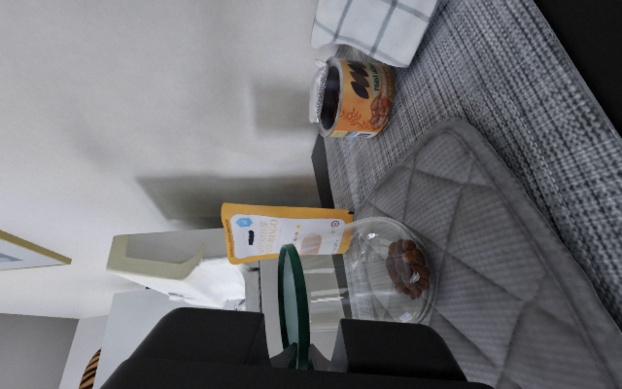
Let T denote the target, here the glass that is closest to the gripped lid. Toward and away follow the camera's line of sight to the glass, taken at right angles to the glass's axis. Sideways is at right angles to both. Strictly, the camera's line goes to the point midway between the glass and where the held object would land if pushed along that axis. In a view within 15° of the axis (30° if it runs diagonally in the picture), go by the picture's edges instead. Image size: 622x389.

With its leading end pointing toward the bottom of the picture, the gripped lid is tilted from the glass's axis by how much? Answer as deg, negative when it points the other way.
+1

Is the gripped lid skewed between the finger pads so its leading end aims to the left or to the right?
Right

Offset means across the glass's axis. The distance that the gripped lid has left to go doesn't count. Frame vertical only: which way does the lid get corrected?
Toward the top

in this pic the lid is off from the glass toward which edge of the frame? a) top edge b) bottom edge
b

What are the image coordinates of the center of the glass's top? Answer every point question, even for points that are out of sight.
(298, 281)

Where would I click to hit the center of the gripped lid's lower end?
(294, 303)

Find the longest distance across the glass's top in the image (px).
99 px

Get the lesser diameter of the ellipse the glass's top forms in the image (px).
17 px

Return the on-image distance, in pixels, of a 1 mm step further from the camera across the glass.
0.2

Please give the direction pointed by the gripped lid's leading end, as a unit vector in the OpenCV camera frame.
[0.96, -0.01, 0.27]

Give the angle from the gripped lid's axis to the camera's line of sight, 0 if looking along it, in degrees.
80°

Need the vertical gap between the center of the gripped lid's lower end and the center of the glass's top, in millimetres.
4 mm

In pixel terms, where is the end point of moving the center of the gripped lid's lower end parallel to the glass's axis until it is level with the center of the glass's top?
(299, 302)
